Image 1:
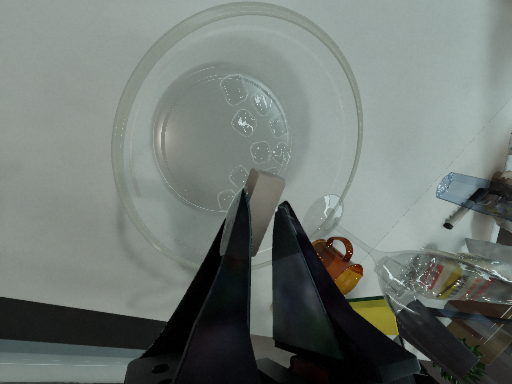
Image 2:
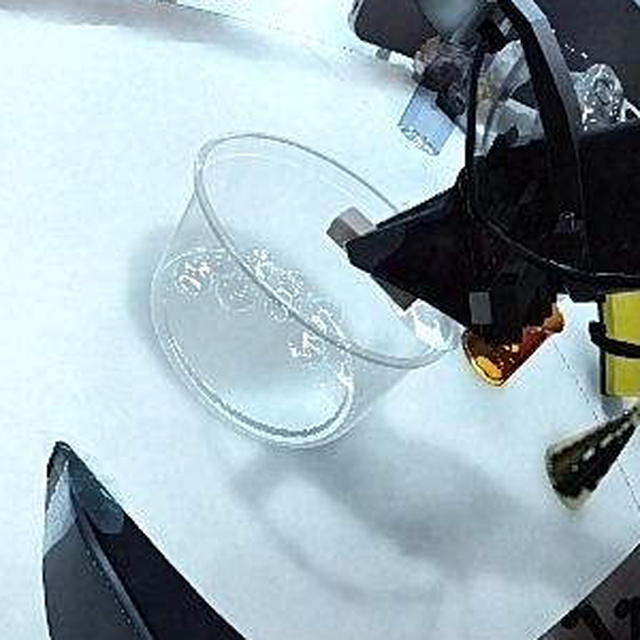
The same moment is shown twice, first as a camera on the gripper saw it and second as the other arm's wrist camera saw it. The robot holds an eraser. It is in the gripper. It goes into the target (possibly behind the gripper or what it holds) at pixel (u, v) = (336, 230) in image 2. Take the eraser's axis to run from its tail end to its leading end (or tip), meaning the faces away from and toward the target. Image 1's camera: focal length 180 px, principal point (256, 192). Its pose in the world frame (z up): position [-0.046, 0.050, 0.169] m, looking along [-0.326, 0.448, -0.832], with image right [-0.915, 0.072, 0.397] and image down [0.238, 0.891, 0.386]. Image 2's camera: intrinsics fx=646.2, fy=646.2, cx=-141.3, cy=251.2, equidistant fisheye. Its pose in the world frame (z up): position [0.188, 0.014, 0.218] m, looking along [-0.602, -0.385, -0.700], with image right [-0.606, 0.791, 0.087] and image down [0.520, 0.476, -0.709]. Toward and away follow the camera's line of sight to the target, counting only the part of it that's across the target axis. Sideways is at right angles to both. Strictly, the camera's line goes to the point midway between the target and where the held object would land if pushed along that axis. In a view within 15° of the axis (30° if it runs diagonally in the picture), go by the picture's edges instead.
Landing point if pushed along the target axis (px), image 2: (369, 269)
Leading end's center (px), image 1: (251, 210)
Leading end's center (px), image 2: (373, 264)
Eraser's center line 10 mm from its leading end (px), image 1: (256, 219)
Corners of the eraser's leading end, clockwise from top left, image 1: (251, 166), (279, 175), (250, 247), (223, 244)
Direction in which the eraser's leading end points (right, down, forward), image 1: [-0.34, -0.36, 0.87]
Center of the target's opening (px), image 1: (269, 174)

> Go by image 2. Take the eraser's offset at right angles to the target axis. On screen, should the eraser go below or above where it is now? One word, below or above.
above

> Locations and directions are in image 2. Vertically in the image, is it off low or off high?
Low
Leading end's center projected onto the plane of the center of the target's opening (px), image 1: (249, 208)

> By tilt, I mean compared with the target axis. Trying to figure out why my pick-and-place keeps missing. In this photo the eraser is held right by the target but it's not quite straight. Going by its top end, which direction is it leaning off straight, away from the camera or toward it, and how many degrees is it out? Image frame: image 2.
Toward the camera, 3.9°

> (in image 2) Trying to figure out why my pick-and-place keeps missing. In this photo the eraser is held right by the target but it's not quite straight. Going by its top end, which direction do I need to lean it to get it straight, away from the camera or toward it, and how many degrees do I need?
Away from the camera, 3.9°
